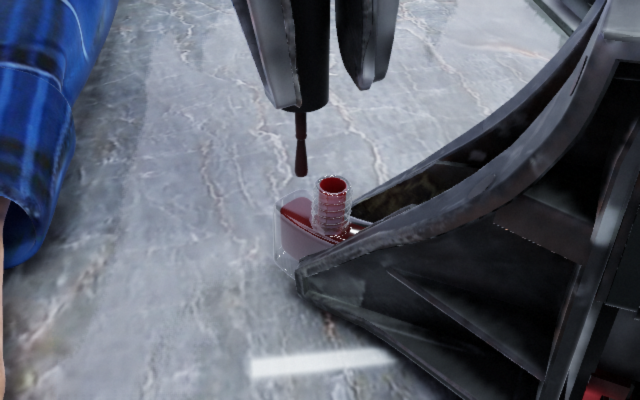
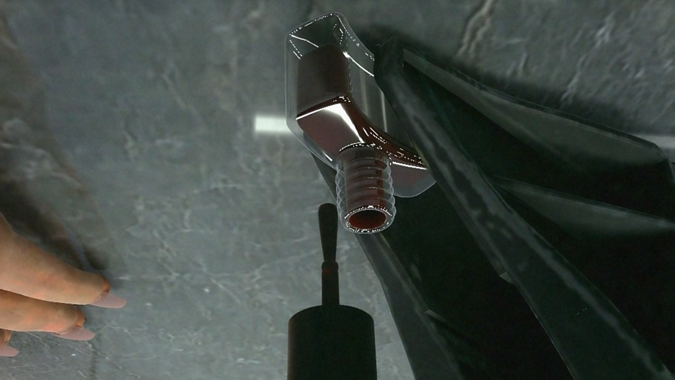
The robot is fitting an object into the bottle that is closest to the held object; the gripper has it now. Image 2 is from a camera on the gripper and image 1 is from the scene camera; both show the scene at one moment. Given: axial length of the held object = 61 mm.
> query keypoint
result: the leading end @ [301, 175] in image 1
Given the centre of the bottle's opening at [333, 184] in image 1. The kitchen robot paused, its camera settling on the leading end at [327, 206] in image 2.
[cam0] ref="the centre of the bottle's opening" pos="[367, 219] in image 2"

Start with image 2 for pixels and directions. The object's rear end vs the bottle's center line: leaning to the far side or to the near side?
Near side
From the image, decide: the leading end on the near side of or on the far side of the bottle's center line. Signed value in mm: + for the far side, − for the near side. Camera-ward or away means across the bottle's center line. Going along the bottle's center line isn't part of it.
-6.4
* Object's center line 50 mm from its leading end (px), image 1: [297, 4]
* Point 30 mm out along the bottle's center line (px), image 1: [337, 93]
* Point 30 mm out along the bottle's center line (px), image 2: [376, 362]
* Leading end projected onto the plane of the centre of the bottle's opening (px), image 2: [327, 204]
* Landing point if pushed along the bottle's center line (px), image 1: [301, 175]
